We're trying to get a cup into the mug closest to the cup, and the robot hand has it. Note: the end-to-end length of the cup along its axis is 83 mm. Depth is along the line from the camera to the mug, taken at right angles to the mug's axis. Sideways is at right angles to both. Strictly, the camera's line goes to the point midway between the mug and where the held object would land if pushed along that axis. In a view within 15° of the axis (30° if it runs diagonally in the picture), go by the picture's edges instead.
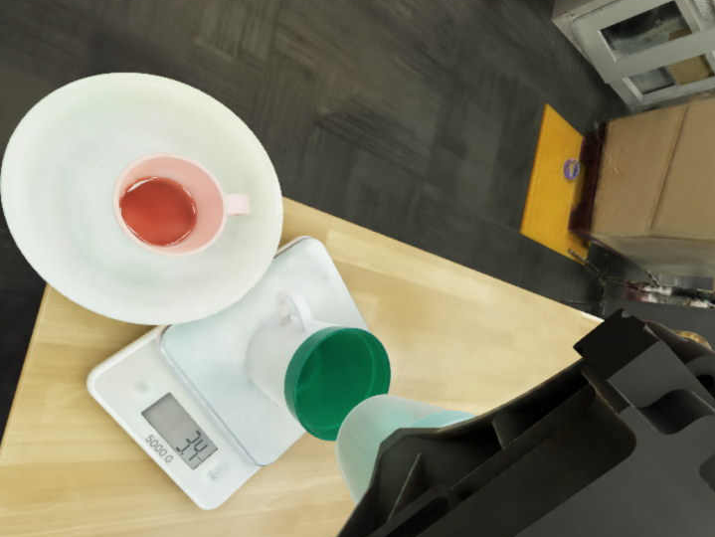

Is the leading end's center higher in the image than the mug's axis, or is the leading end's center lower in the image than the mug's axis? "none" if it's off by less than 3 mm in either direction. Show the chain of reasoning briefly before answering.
Leading end at (379, 441), mug at (346, 384)
Gap along the axis ≈ 38.8 mm
Pushed straight in, it lands at (344, 419)
Its miss has a component of 32.0 px toward the bottom of the picture
Scale that way ≈ 1.58 px/mm
Offset = 32.0 / 1.58 = 20.3 mm
Answer: Lower
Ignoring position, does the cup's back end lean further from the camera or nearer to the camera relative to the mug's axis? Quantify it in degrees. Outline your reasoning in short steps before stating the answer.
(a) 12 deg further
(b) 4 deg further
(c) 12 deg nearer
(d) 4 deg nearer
If it were straight, the cup would be seen about 44° from end-on
It's seen about 32° from end-on
Its back end leans 44 - 32 = 12° nearer to the camera, so its leading end points further from the camera
Answer: c
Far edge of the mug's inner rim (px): (381, 405)
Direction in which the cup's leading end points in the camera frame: [-0.44, 0.00, 0.90]
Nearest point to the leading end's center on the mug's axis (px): (382, 401)
